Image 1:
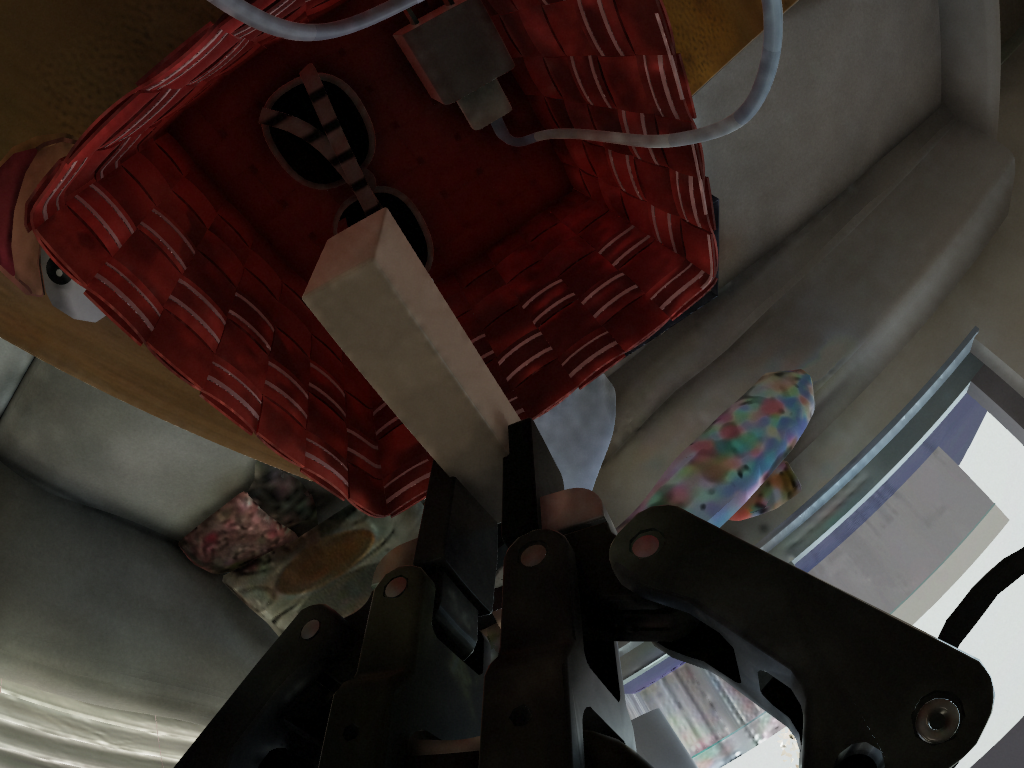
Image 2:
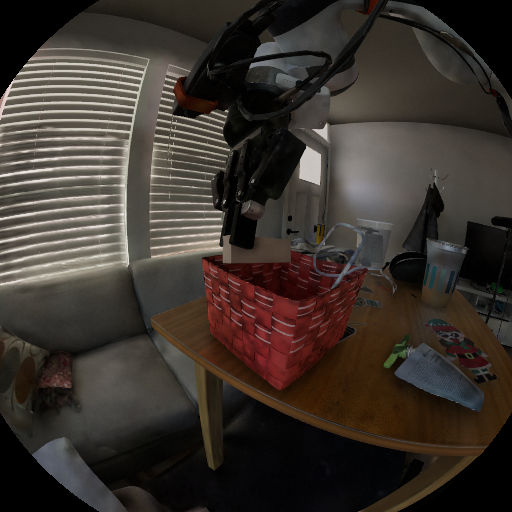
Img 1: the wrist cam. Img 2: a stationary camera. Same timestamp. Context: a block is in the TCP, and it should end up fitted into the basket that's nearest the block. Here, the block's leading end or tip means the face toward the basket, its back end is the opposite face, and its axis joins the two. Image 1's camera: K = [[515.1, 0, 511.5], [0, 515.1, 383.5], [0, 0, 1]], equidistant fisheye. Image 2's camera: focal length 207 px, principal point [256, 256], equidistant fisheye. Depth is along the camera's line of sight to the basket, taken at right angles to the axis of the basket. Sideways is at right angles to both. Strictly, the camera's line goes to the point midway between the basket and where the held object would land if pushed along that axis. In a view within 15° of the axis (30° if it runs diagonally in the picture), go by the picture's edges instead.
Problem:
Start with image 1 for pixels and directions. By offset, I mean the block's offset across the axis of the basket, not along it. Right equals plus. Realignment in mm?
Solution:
13.8 mm
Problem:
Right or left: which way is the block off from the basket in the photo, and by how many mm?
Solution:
Left, 13.8 mm
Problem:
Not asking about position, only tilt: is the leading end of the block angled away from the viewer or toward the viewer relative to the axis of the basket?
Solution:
away
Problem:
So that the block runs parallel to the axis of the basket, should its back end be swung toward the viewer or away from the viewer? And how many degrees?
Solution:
6° away
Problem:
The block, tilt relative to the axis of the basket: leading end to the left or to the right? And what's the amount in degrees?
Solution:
14° right
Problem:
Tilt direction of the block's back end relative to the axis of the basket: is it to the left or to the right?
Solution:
left
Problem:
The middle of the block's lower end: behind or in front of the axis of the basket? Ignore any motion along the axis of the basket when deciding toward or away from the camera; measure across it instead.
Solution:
behind
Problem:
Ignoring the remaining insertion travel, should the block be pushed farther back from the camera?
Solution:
No.
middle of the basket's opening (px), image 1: [441, 229]
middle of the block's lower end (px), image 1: [442, 351]
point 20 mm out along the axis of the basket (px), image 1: [468, 265]
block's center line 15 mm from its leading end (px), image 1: [443, 393]
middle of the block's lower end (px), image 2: [259, 262]
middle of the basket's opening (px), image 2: [286, 271]
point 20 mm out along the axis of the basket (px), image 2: [288, 252]
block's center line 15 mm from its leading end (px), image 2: [259, 247]
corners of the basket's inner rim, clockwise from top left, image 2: [201, 264], [282, 252], [366, 276], [295, 314]
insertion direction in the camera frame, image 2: [-0.05, 0.97, 0.23]
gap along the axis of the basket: 8.3 mm
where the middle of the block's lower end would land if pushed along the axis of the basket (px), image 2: [259, 270]
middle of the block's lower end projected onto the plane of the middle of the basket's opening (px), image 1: [433, 333]
